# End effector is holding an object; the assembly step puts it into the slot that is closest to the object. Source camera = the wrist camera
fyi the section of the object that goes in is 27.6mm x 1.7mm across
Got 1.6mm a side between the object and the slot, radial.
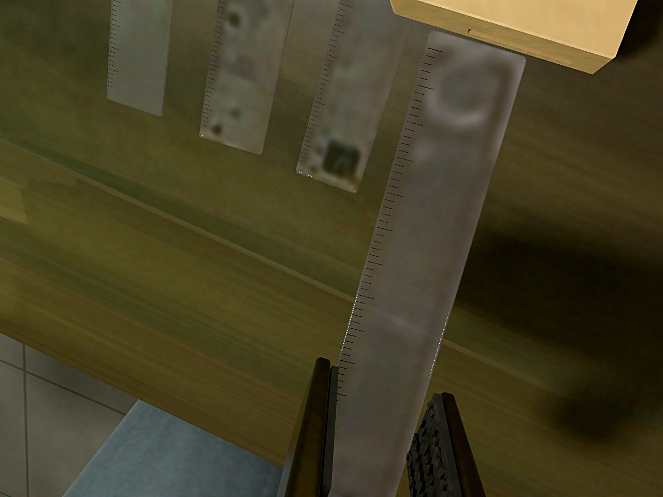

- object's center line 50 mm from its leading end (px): (427,221)
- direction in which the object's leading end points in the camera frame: [0.26, -0.95, -0.15]
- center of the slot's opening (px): (520,46)
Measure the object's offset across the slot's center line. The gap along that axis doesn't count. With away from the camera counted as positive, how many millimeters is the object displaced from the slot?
-11.7 mm
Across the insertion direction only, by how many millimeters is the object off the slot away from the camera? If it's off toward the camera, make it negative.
-11.7 mm
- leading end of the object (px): (479,42)
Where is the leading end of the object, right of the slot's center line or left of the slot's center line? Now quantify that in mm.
left, 10.8 mm
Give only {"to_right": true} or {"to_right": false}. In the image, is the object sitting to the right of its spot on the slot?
{"to_right": false}
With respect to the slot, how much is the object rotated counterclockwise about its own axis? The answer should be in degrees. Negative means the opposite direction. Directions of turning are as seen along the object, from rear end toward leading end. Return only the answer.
-11
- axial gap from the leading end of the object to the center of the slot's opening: 4.8 mm
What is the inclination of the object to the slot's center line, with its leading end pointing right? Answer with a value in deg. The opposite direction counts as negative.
-4
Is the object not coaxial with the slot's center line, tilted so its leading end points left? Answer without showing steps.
yes
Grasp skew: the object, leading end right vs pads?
no
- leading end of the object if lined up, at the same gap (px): (513,63)
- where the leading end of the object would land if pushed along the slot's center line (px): (485,25)
